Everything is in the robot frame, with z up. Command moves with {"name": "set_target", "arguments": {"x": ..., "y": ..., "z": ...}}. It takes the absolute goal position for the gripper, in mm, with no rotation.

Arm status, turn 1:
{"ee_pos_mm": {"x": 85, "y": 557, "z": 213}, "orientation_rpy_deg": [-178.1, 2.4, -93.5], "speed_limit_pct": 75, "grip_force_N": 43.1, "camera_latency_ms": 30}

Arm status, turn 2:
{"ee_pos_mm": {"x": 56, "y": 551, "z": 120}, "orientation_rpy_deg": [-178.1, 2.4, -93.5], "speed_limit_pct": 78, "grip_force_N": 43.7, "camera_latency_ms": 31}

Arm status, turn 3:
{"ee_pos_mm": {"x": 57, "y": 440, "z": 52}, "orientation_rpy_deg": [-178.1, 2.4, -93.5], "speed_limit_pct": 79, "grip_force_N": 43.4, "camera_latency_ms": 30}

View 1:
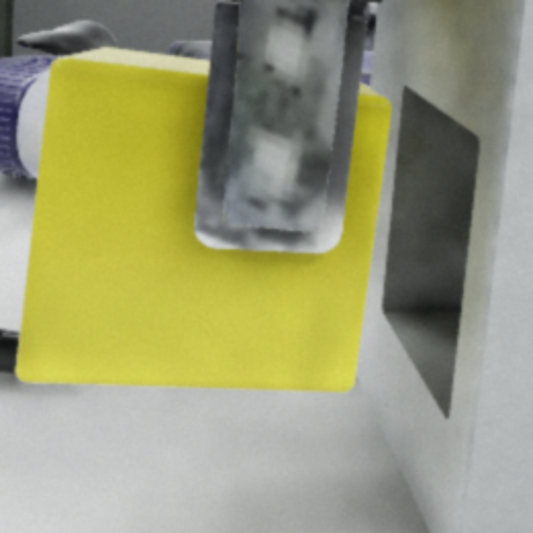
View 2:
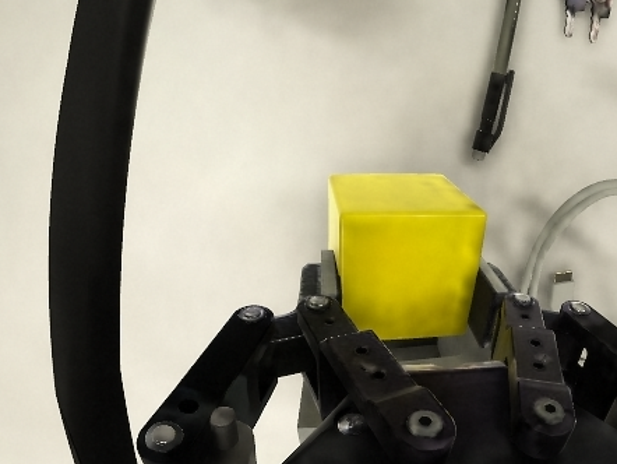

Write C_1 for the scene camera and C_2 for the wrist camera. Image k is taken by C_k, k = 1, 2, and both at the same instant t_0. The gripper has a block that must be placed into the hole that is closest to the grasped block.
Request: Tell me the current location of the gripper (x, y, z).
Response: {"x": 57, "y": 440, "z": 52}
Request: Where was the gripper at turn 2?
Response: {"x": 56, "y": 551, "z": 120}
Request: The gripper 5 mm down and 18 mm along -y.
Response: {"name": "set_target", "arguments": {"x": 57, "y": 422, "z": 47}}
